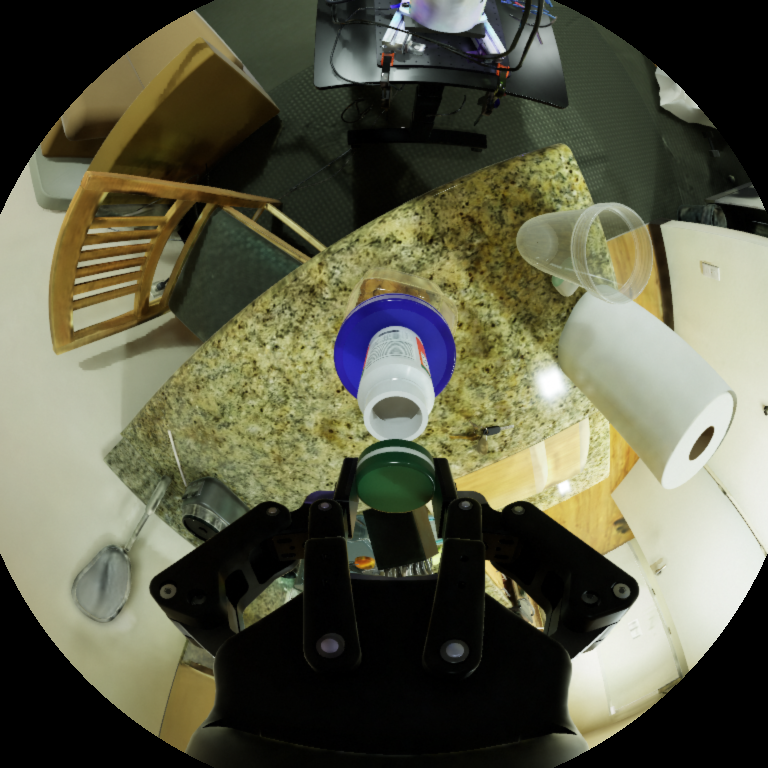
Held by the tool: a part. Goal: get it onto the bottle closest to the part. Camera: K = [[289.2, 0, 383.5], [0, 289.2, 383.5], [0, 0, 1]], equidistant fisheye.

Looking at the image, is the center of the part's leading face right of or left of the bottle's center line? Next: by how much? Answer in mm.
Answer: 0 mm
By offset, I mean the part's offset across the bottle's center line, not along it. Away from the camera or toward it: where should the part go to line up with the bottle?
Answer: Toward it
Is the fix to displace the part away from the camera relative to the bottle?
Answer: No
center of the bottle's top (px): (395, 419)
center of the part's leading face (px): (395, 467)
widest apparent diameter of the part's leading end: 77 px
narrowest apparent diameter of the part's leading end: 53 px
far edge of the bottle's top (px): (395, 444)
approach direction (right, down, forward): [0.04, -0.48, 0.88]
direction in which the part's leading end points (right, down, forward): [0.05, -0.50, 0.87]
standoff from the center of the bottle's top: 35 mm
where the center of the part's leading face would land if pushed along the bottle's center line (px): (395, 426)
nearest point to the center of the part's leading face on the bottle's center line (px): (395, 460)
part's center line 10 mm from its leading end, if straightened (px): (395, 482)
